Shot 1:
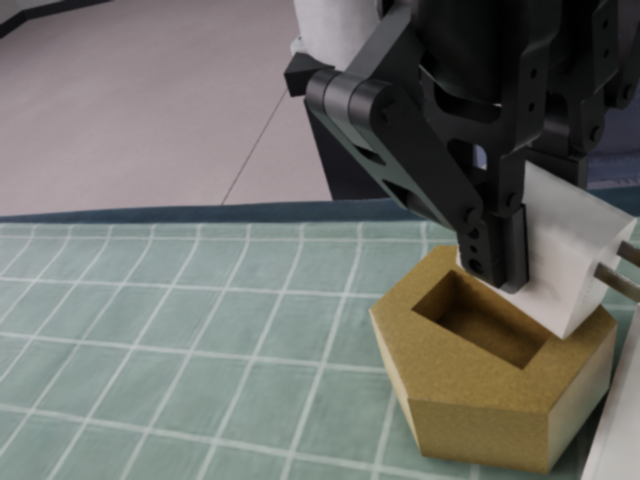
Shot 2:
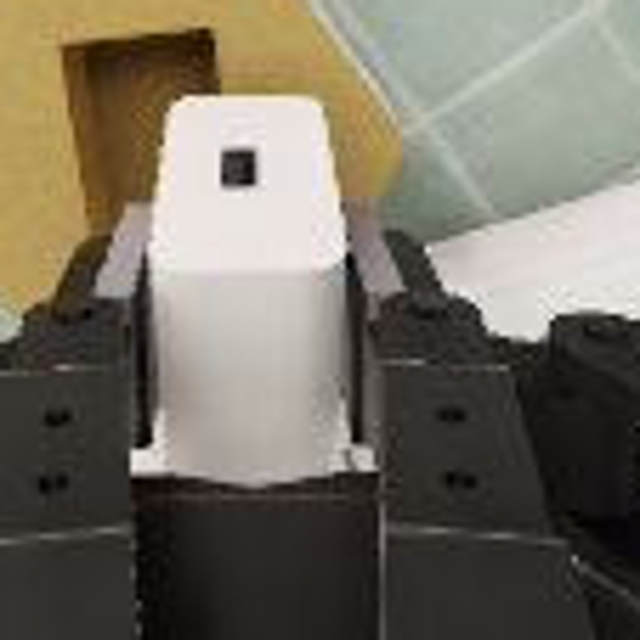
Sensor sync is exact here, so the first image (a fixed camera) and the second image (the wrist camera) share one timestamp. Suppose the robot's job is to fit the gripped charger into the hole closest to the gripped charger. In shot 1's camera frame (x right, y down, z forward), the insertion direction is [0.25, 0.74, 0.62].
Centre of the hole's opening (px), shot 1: (483, 314)
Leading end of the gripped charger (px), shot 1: (525, 286)
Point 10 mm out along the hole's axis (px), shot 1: (481, 297)
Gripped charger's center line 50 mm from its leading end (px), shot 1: (547, 195)
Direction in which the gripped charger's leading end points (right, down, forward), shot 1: [0.12, 0.66, 0.74]
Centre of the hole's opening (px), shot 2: (153, 169)
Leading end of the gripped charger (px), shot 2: (246, 215)
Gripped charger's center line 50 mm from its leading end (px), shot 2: (250, 416)
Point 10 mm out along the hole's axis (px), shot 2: (148, 188)
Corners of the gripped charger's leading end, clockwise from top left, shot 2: (181, 96), (309, 94), (305, 319), (191, 320)
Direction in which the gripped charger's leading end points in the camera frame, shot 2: [0.02, -0.45, 0.89]
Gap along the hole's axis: 7 mm
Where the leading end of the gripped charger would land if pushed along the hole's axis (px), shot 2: (246, 202)
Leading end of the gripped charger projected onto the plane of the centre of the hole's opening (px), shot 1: (525, 297)

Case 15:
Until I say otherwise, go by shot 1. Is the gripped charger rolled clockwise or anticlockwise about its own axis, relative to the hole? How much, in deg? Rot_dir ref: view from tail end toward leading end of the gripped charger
Clockwise, 5°

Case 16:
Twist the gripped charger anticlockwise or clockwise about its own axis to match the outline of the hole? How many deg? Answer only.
Anticlockwise, 5°

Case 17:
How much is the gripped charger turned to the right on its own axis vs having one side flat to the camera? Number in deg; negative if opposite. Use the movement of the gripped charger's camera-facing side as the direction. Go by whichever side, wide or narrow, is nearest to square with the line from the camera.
-26

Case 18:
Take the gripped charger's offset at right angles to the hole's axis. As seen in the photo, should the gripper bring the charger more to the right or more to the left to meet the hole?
It should bring it more to the left.

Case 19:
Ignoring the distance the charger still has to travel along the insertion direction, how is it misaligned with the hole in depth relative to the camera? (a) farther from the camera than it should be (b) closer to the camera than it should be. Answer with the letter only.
a

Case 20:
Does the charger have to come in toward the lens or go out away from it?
in

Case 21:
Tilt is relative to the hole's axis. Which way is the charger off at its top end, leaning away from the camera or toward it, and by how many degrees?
Toward the camera, 7°

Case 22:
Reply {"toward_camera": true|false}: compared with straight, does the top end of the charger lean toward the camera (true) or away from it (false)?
{"toward_camera": true}

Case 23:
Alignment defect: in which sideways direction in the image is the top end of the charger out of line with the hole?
Right

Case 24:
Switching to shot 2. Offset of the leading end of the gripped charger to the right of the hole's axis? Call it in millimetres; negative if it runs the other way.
18

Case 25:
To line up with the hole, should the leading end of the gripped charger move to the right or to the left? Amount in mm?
Left, 18 mm
